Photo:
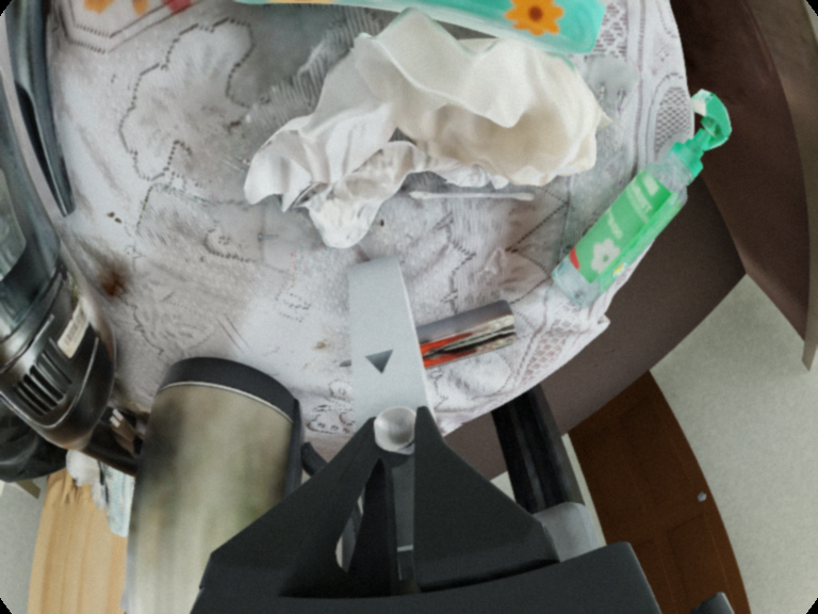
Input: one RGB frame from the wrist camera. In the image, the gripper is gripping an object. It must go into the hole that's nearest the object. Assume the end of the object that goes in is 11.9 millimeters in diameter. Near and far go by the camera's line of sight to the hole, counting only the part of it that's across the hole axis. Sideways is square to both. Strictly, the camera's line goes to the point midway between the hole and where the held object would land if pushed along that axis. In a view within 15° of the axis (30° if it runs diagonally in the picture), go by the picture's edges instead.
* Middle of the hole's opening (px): (391, 447)
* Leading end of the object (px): (409, 447)
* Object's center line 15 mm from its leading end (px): (399, 432)
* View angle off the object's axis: 23°
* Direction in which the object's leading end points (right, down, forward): [0.21, 0.67, 0.71]
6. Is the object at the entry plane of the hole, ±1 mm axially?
Yes
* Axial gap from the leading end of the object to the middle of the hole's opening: 1 mm
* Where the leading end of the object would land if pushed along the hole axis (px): (409, 447)
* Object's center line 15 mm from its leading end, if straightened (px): (399, 430)
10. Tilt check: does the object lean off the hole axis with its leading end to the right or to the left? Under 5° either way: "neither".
neither
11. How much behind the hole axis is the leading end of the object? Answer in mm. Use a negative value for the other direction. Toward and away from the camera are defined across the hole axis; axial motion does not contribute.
-4
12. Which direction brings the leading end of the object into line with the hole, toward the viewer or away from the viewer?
Away
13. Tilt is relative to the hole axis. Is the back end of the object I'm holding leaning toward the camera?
Yes.
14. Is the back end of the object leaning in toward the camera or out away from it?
toward
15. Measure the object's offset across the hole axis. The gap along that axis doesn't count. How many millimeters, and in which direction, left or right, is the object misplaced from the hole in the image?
6 mm, right
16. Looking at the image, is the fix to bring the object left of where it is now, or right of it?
The fix is to bring it left.
